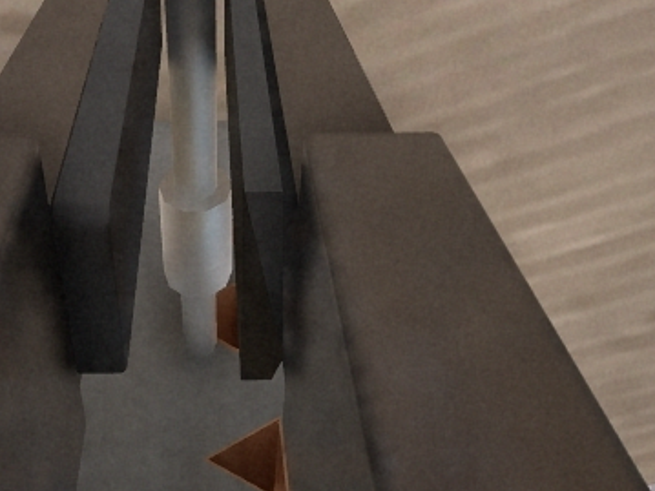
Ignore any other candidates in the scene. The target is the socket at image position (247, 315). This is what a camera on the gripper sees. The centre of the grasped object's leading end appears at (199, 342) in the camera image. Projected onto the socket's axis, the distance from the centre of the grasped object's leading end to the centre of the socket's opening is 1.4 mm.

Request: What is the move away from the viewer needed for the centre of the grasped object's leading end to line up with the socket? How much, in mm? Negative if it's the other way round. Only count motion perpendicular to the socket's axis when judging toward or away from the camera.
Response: +6.6
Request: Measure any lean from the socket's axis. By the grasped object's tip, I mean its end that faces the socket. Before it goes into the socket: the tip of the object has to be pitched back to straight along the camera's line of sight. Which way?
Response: Toward the lens
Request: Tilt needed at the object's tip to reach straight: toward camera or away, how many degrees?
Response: Toward, 6.1°
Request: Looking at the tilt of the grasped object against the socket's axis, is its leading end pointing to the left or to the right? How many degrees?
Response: 0.2° right
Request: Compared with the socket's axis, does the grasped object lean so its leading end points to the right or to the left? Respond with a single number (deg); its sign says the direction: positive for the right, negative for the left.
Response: +0.2
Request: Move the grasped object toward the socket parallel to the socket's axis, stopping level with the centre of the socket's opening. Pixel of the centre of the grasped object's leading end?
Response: (200, 349)
